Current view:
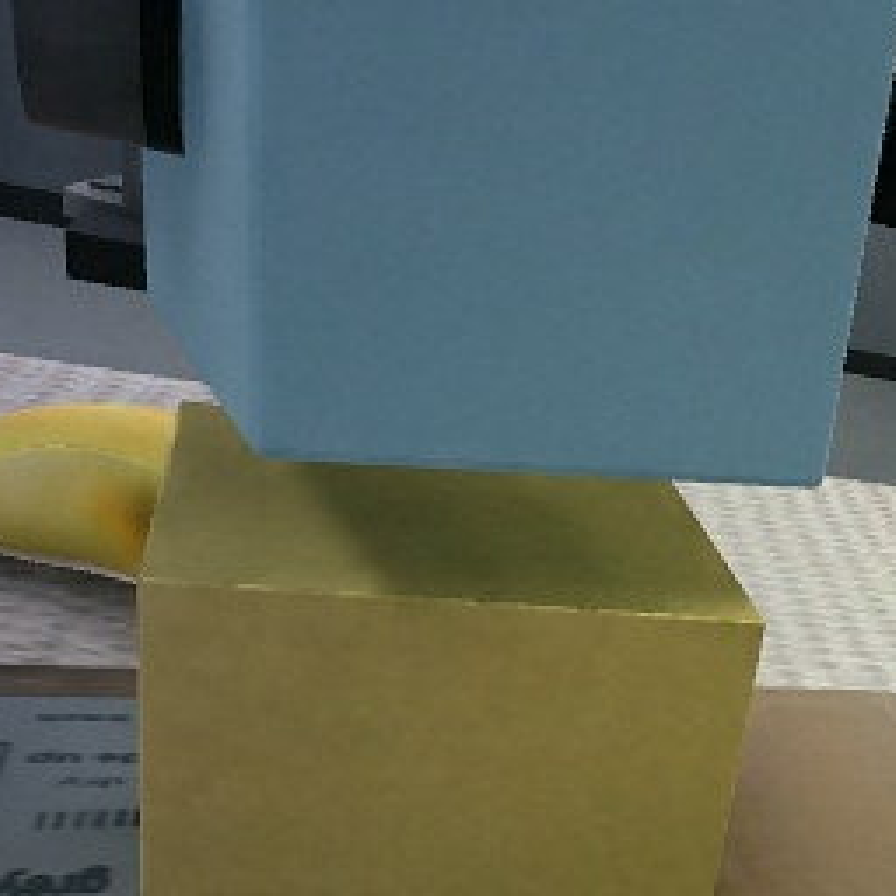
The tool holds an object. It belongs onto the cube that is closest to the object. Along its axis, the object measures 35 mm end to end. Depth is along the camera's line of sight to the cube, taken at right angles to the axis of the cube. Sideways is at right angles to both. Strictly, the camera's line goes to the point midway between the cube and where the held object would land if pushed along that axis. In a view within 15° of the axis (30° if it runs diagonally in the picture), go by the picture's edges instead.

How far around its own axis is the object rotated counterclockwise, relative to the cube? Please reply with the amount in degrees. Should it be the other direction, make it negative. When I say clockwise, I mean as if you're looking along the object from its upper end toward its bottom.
11
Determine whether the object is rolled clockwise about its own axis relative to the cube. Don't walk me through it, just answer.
no
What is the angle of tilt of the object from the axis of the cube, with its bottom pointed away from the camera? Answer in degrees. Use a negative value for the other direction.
-1
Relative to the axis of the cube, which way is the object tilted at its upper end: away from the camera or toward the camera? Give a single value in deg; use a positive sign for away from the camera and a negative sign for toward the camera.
1
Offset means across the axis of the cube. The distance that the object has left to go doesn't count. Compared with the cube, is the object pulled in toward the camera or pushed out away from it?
Pulled in
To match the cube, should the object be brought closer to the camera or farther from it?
Farther
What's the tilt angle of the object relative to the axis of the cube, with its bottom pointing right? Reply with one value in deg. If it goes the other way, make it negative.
1
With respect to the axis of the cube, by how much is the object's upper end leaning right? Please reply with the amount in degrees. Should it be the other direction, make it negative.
-1
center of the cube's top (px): [461, 505]
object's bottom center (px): [488, 398]
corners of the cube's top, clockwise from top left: [174, 396], [661, 460], [771, 622], [133, 579]
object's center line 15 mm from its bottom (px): [503, 165]
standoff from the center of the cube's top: 8.5 mm
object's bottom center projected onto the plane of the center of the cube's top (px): [479, 516]
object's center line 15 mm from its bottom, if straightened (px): [507, 167]
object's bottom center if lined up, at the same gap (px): [470, 388]
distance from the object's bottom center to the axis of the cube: 2.2 mm
